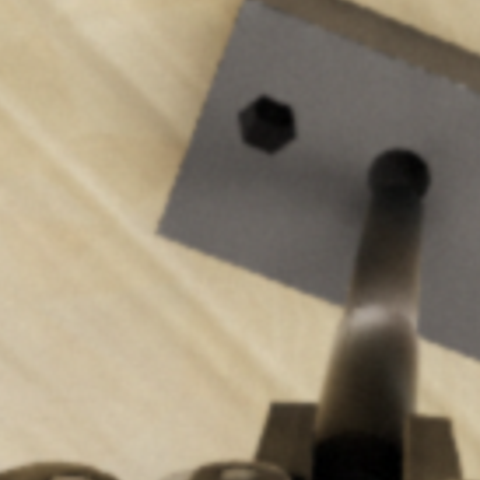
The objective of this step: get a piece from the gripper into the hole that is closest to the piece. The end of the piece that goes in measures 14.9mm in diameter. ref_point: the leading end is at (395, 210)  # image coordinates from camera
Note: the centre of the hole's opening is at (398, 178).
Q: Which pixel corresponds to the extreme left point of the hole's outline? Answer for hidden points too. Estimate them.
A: (367, 174)
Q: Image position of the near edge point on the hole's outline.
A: (402, 148)
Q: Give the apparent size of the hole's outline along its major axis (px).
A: 63 px
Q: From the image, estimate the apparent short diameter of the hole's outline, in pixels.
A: 58 px
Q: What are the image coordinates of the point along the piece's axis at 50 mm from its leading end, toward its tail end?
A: (384, 285)
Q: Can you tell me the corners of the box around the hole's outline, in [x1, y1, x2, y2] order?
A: [367, 148, 430, 207]
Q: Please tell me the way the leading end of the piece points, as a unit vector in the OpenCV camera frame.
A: [0.04, -0.25, 0.97]
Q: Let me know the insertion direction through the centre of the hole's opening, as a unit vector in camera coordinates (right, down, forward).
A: [0.05, -0.33, 0.94]
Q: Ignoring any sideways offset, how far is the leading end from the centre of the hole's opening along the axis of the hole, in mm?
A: 5 mm
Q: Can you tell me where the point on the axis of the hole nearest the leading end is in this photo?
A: (398, 185)
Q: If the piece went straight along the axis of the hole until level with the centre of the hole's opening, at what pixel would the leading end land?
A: (396, 203)
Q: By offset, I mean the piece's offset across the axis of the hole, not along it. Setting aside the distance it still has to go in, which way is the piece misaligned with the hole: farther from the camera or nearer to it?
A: Farther
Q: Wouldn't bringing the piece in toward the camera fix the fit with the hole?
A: Yes
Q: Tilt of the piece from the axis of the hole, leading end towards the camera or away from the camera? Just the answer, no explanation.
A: away
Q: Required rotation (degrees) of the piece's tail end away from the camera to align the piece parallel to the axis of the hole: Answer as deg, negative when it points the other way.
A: 4
